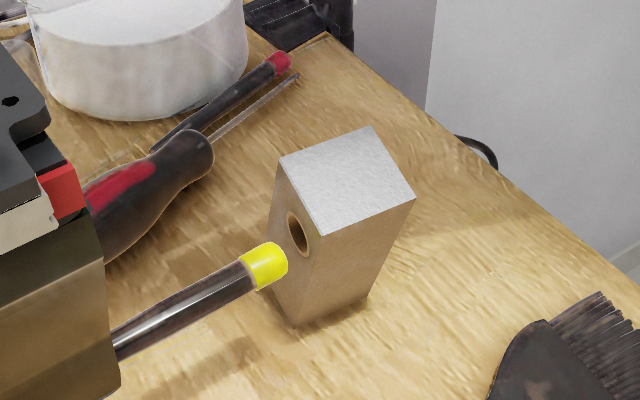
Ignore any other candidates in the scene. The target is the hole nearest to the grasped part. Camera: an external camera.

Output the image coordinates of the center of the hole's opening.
(297, 234)
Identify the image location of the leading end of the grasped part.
(280, 256)
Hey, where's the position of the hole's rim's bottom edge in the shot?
(305, 253)
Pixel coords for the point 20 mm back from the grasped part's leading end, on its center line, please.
(217, 290)
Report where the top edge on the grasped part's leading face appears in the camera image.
(272, 239)
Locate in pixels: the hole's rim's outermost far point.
(292, 236)
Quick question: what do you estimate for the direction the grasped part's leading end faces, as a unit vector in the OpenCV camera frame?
[0.81, -0.42, 0.41]
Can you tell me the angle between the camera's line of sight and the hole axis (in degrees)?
73
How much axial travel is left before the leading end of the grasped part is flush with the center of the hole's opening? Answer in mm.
8.3 mm
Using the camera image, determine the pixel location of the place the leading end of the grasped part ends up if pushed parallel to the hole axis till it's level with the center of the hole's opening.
(307, 244)
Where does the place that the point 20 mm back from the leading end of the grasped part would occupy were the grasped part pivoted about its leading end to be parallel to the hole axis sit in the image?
(212, 283)
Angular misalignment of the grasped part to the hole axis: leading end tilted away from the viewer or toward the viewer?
Away
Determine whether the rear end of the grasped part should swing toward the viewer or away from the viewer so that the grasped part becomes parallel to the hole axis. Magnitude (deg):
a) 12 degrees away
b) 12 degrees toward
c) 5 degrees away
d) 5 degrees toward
c
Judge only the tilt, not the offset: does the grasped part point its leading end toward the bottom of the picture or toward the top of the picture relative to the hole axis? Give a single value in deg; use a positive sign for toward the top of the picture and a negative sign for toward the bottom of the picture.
6
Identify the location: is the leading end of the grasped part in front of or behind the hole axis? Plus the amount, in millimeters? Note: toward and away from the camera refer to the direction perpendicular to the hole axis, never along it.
4.8 mm in front
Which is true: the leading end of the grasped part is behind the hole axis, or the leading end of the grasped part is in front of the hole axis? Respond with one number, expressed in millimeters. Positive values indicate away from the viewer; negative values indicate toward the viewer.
-4.8
